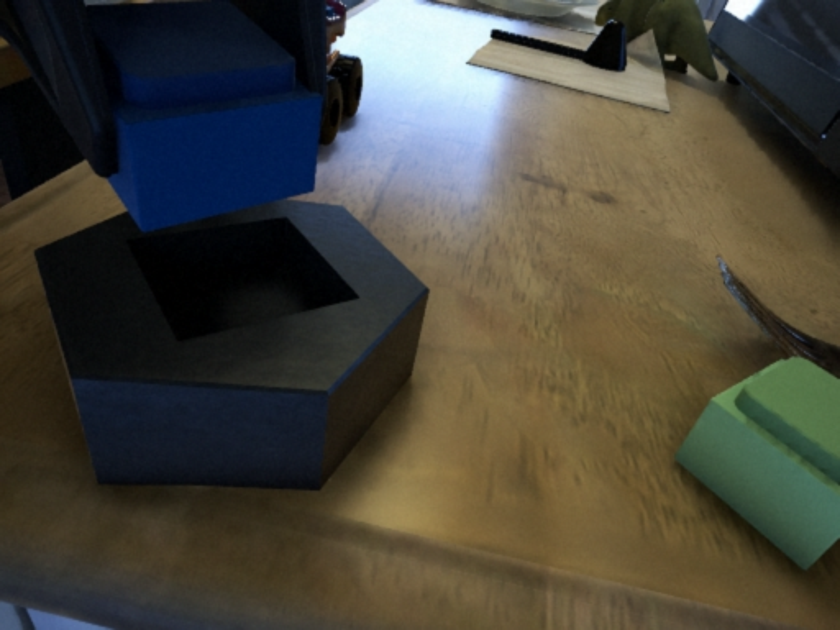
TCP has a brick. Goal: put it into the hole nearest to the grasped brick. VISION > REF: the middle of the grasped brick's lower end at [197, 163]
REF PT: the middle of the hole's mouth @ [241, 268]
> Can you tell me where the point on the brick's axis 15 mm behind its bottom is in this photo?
[191, 87]
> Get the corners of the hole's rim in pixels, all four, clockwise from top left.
[125, 239], [287, 216], [360, 298], [176, 342]
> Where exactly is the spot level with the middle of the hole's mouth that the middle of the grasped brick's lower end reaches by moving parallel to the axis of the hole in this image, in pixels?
[203, 257]
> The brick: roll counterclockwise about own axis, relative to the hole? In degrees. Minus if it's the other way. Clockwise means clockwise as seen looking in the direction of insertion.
5.5
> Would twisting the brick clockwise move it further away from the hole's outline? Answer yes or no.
No
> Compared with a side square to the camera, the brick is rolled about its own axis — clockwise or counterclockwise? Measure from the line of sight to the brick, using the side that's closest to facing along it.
Counterclockwise
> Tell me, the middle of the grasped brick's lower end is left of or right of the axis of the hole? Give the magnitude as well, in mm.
8 mm left
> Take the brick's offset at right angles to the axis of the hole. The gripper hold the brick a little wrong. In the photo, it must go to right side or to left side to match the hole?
Right side
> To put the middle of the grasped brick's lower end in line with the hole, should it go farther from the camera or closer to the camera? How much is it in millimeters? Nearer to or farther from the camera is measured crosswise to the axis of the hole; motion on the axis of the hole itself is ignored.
5 mm closer
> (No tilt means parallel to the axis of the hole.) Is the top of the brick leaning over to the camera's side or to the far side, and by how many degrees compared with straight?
To the camera's side, 8.8 degrees.
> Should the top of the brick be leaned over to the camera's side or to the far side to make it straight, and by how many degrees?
To the far side, 8.8 degrees.
